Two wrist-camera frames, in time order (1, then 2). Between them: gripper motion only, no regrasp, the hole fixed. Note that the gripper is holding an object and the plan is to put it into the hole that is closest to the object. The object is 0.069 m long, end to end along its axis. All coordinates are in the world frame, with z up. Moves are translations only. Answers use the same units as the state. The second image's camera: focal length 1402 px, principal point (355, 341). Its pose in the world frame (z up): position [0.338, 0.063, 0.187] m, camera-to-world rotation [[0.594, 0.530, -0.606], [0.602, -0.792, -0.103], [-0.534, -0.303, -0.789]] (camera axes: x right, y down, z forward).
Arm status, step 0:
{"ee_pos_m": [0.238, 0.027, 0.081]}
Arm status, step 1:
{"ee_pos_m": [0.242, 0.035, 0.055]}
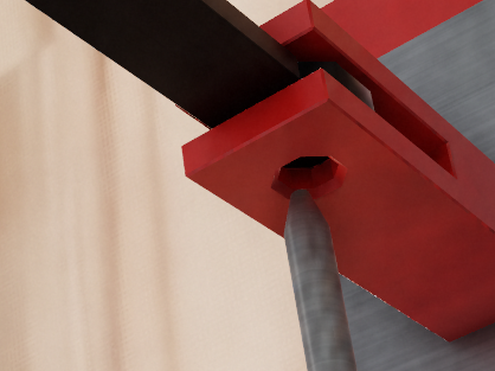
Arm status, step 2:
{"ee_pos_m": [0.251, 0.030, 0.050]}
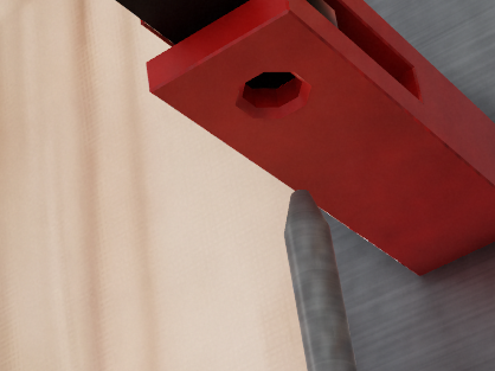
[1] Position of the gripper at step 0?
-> [0.238, 0.027, 0.081]
